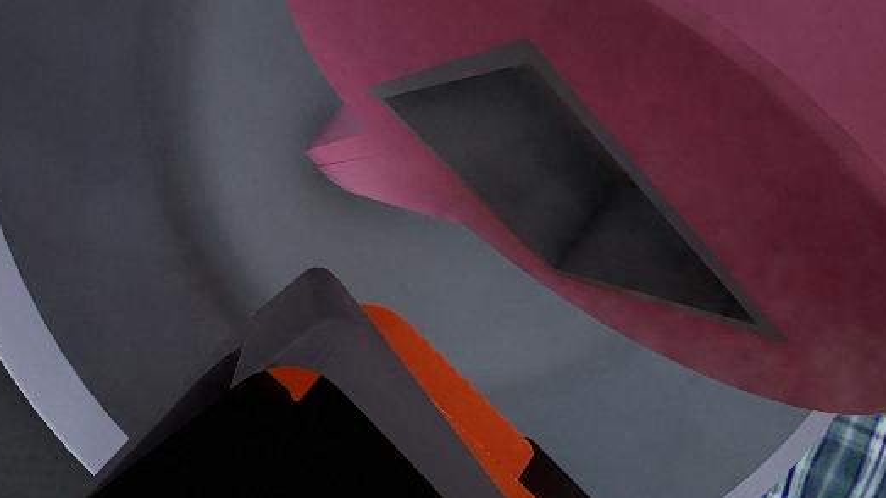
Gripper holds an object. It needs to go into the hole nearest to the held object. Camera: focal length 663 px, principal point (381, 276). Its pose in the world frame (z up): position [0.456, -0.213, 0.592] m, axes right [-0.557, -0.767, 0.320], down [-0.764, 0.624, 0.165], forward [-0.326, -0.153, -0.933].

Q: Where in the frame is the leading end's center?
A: (408, 370)
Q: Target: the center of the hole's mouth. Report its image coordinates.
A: (545, 196)
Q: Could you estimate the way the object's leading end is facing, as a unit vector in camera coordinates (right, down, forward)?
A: [0.58, -0.75, 0.32]
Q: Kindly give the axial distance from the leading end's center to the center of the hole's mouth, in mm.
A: 22.6 mm
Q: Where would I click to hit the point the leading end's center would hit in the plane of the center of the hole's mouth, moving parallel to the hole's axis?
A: (521, 227)
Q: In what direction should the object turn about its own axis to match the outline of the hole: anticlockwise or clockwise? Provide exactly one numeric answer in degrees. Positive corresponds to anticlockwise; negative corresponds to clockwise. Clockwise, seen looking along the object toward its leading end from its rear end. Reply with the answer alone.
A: 0
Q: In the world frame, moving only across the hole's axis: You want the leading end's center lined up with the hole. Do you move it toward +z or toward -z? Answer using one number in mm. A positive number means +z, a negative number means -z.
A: 13.2
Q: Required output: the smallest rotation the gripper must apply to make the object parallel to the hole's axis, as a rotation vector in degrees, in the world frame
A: [-13, -3, 4]
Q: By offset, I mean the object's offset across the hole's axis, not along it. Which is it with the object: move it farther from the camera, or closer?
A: Move it closer to the camera, 14.9 mm.
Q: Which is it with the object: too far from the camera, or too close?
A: Too far from the camera, 14.9 mm.
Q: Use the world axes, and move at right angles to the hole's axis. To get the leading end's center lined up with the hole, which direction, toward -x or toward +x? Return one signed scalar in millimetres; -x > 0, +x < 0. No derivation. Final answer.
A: -6.8
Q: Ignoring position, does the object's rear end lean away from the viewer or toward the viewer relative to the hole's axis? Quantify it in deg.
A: Toward, 14 degrees
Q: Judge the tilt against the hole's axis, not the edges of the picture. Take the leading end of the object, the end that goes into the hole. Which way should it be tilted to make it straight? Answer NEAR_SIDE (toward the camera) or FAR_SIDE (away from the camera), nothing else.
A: NEAR_SIDE
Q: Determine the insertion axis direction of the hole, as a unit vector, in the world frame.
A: [0.22, -0.98, 0.00]
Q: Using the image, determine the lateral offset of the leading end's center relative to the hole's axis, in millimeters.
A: 14.9 mm
